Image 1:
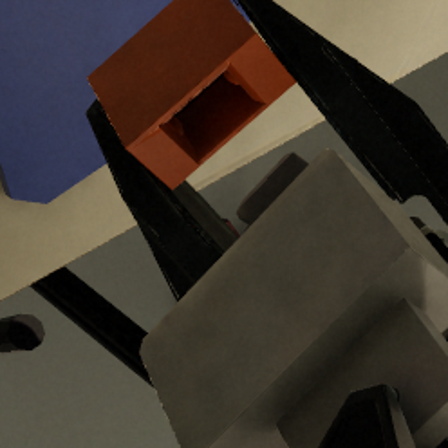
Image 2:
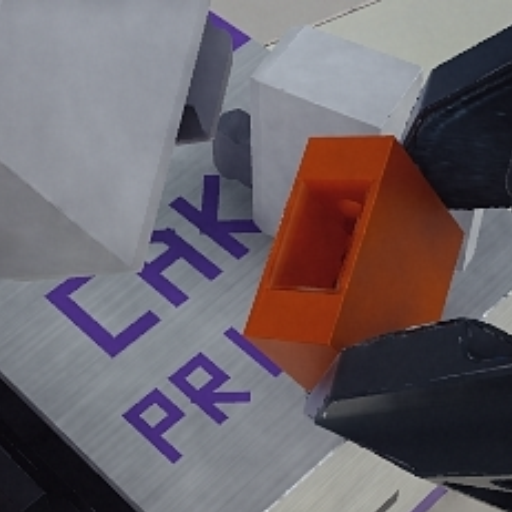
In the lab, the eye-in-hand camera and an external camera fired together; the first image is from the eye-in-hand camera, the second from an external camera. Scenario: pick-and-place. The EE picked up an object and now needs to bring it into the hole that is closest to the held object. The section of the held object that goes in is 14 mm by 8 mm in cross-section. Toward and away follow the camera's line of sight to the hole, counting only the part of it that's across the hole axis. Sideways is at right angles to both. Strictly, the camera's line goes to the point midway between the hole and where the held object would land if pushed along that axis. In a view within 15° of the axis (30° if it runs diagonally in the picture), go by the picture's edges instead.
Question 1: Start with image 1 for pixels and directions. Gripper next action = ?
Turn the object 7° clockwise, as seen from its back end. Shift the object 2 mm to the left and 2 mm further from the camera. Then guide it straight in.
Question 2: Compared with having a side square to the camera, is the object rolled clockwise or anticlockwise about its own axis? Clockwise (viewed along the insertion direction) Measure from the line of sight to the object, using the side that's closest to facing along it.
anticlockwise
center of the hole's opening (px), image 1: [213, 114]
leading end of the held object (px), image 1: [273, 184]
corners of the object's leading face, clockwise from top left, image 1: [286, 147], [311, 167], [260, 220], [234, 202]
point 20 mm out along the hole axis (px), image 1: [249, 170]
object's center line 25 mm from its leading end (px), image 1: [333, 272]
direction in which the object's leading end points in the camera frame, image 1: [-0.44, -0.64, 0.63]
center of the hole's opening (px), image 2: [319, 234]
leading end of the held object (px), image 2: [206, 104]
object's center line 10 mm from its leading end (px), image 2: [161, 55]
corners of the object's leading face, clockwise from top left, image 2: [195, 66], [239, 57], [218, 145], [173, 152]
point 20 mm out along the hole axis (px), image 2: [246, 158]
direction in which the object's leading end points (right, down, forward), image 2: [0.52, 0.43, 0.74]
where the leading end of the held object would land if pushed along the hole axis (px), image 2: [316, 220]
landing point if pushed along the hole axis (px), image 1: [218, 102]
